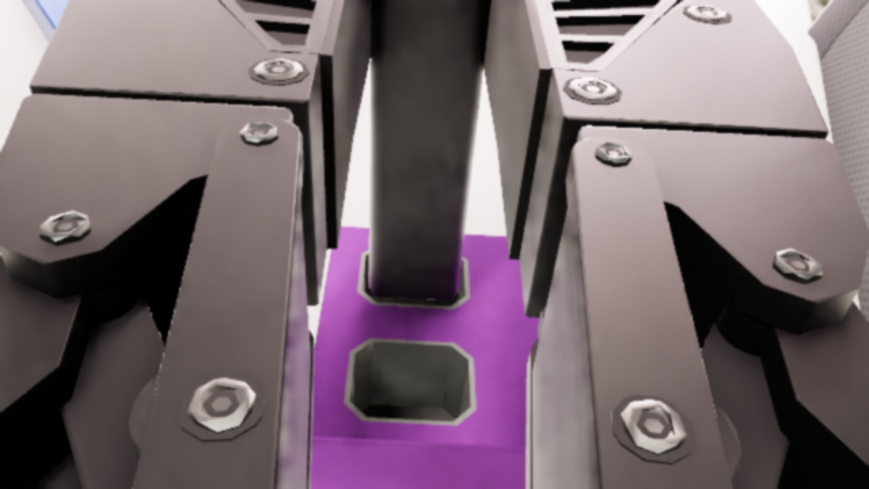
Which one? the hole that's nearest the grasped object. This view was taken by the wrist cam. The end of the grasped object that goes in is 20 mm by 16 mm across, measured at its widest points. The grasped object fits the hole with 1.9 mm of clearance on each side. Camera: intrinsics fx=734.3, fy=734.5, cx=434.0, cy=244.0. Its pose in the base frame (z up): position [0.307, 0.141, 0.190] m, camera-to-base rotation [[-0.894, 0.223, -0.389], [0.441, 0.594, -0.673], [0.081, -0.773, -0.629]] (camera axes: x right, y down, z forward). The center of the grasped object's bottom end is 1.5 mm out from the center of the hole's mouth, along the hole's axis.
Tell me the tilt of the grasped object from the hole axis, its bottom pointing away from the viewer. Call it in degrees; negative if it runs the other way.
-0.2

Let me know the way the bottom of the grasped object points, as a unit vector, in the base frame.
[-0.01, 0.01, -1.00]

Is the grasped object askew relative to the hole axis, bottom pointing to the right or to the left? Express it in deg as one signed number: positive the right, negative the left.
1.0

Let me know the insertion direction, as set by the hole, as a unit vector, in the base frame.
[0.00, 0.00, -1.00]

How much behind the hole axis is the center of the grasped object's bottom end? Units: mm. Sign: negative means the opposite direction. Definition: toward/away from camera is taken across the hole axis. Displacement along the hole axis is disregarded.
-4.7

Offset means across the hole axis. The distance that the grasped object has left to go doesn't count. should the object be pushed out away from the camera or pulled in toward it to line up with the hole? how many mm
pushed out away from the camera, 4.7 mm

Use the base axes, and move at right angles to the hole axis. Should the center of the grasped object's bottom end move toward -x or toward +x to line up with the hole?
-x

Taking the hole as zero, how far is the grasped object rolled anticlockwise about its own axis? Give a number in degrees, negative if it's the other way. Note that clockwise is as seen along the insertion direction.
-0.1

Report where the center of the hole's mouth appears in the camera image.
(414, 275)

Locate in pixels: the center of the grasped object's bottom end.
(413, 283)

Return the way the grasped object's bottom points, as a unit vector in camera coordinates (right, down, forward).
[-0.06, 0.78, 0.63]

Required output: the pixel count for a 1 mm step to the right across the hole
4.2

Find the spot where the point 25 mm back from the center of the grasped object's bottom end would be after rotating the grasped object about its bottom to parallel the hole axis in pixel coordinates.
(421, 195)

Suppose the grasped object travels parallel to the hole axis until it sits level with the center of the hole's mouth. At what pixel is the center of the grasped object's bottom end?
(413, 288)
